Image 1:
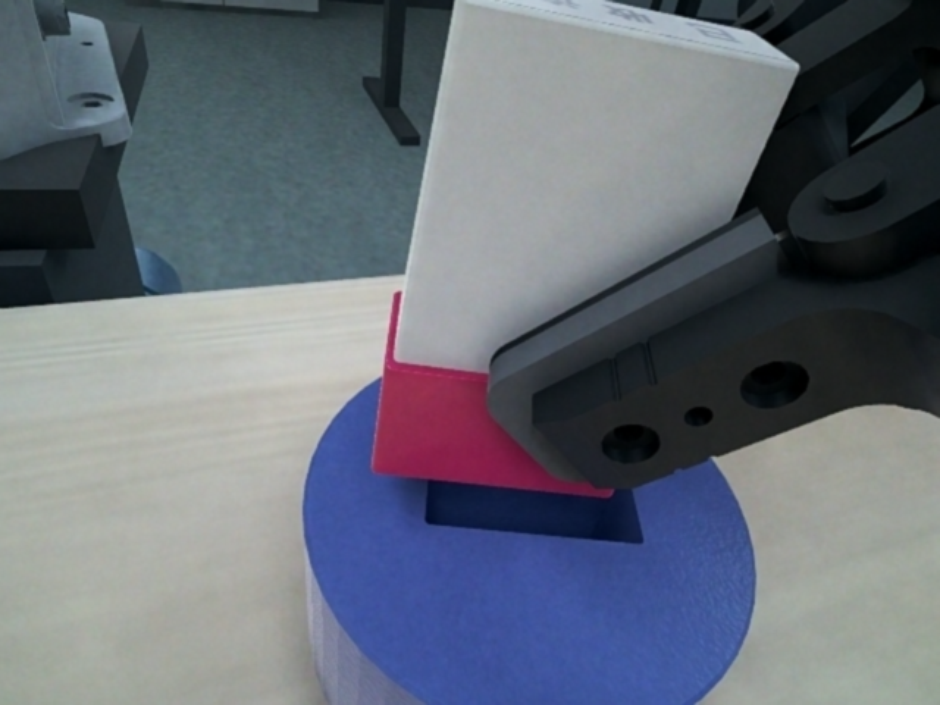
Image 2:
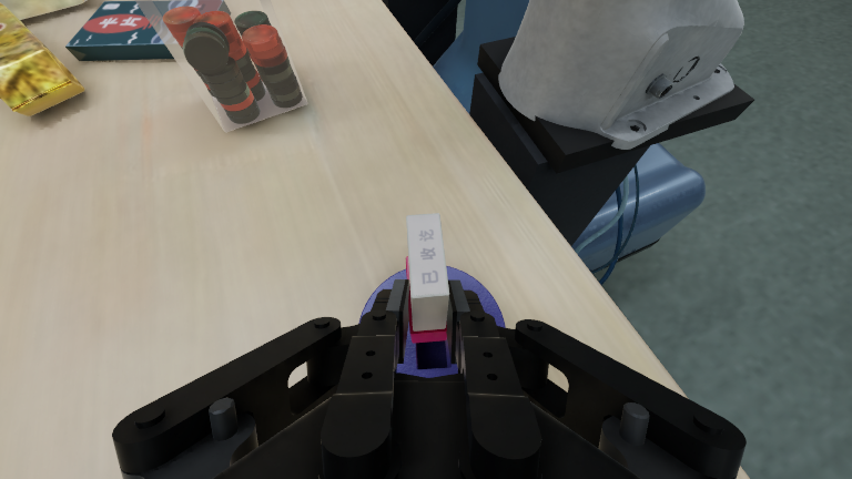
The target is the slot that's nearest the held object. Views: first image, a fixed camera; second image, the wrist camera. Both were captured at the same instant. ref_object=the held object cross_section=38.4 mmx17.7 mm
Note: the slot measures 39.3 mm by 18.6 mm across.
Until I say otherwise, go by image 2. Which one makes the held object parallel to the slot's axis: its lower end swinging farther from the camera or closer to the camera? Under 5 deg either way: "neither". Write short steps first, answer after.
If it were straight, the held object would be seen about 19° from end-on
It's seen about 17° from end-on
Its upper end leans 19 - 17 = 2° closer to the camera, so its lower end points farther from the camera
Final answer: neither
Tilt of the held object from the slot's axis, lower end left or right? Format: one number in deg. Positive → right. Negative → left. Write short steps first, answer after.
Lower end at [426, 305]
50 mm back along its center line: [426, 268]
If it were straight, that would be at [425, 264]
The difference has a component of 0.6 px right
At about 2.49 px/mm, that's 0.6 / 2.49 = 0.2 mm
Its upper end leans asin(0.2 / 50) = 0° that way
Final answer: 0
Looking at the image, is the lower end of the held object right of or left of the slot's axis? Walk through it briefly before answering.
Lower end at [426, 305], slot at [431, 331]
Gap along the axis ≈ 14.7 mm
Pushed straight in, it lands at [426, 313]
Its miss has a component of 5.9 px left
Scale that way ≈ 1.78 px/mm
Offset = 5.9 / 1.78 = 3.3 mm
Final answer: Left
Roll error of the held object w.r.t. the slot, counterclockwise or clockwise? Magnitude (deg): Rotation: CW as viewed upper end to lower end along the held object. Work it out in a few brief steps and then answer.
Across its lower end, its midline runs from [409, 306] to [442, 303]
Matched to the slot, that would run from [409, 306] to [442, 304]
So it's rolled about 1° counterclockwise
Final answer: 1 deg counterclockwise
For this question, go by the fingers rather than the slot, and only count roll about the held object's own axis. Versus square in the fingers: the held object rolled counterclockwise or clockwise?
Counterclockwise
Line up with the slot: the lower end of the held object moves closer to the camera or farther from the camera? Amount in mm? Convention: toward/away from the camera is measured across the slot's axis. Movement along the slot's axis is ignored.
10.0 mm closer
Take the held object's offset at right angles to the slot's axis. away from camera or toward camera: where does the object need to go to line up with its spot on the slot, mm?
toward camera, 10.0 mm
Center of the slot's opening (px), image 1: [532, 491]
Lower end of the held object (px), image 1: [491, 443]
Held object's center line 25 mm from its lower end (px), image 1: [527, 327]
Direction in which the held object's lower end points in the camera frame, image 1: [-0.18, 0.75, 0.64]
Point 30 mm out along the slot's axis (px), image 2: [432, 314]
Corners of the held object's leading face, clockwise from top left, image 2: [407, 272], [439, 270], [446, 340], [411, 343]
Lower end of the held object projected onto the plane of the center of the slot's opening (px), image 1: [478, 496]
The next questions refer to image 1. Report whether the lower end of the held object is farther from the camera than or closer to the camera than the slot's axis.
Closer
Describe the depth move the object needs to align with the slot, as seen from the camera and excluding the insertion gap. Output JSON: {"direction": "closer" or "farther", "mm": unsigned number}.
{"direction": "farther", "mm": 5.1}
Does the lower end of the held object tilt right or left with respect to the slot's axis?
Left
